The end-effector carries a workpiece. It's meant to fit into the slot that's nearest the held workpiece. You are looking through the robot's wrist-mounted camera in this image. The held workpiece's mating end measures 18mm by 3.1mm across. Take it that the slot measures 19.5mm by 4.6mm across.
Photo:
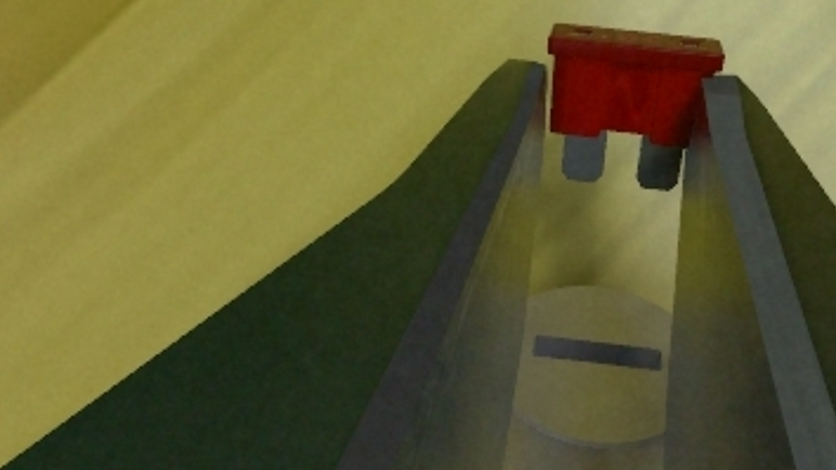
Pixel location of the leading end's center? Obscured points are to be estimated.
(618, 184)
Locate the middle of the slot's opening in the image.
(597, 352)
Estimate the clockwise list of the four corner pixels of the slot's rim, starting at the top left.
(535, 334), (661, 349), (662, 371), (531, 355)
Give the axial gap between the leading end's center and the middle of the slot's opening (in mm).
31.8
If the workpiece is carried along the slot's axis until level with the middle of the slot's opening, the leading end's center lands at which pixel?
(593, 382)
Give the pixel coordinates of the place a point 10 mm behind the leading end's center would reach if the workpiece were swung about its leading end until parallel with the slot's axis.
(627, 110)
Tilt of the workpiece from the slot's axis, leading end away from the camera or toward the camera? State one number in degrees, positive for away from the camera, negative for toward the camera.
5
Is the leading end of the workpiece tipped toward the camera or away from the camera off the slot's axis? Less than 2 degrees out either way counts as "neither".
Away
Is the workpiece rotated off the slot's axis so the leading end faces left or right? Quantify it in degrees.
0 degrees
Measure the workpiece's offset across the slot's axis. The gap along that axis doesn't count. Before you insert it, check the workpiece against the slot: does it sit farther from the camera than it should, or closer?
Closer
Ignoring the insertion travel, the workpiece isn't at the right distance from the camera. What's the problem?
It's too close to the camera.
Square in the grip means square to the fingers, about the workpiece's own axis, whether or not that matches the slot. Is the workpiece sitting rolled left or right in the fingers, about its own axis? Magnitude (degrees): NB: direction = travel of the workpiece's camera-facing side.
0 degrees
